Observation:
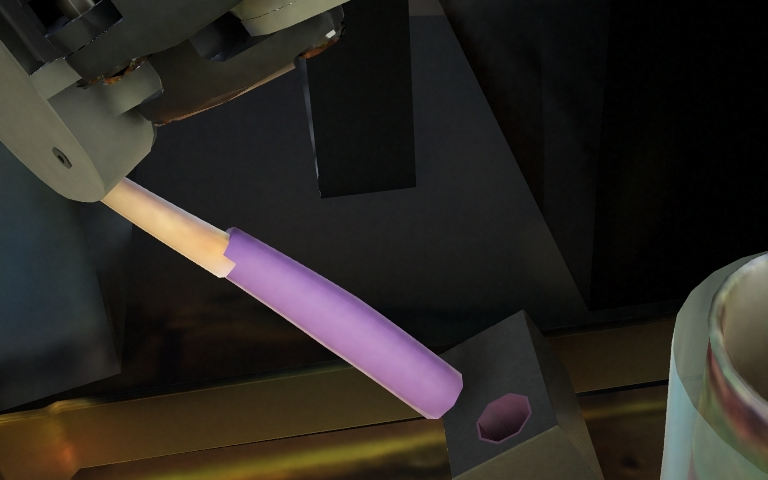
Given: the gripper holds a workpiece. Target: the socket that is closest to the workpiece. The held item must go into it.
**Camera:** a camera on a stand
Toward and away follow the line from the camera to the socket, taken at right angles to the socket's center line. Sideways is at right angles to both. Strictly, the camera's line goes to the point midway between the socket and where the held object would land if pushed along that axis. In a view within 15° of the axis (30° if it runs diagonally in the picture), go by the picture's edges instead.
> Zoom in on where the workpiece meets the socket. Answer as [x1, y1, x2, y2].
[320, 190, 610, 480]
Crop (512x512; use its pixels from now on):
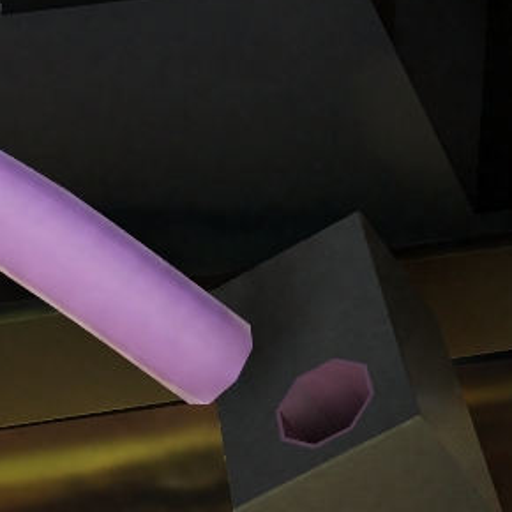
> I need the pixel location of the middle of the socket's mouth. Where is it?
(324,402)
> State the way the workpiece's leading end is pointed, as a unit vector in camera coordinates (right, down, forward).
[0.74, 0.58, 0.32]
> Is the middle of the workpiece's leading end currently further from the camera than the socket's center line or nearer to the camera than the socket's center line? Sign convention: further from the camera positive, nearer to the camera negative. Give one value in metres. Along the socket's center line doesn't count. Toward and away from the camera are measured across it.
0.005
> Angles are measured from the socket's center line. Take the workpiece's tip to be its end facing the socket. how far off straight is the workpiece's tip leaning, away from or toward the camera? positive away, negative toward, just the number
-9°
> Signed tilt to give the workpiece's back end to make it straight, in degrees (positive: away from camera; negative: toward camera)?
-9°
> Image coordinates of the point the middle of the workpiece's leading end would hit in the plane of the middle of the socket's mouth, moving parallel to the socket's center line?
(266,420)
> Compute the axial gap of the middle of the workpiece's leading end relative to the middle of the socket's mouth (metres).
0.012 m
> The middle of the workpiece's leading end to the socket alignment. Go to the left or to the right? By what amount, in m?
Right, 0.007 m
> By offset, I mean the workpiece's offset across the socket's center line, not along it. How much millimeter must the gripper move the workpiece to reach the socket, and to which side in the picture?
7 mm to the right
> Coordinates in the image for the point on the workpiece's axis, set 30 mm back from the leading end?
(46,236)
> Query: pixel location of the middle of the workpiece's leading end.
(220,364)
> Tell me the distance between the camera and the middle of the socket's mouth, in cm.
23.9 cm
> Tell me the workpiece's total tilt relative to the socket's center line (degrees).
15°
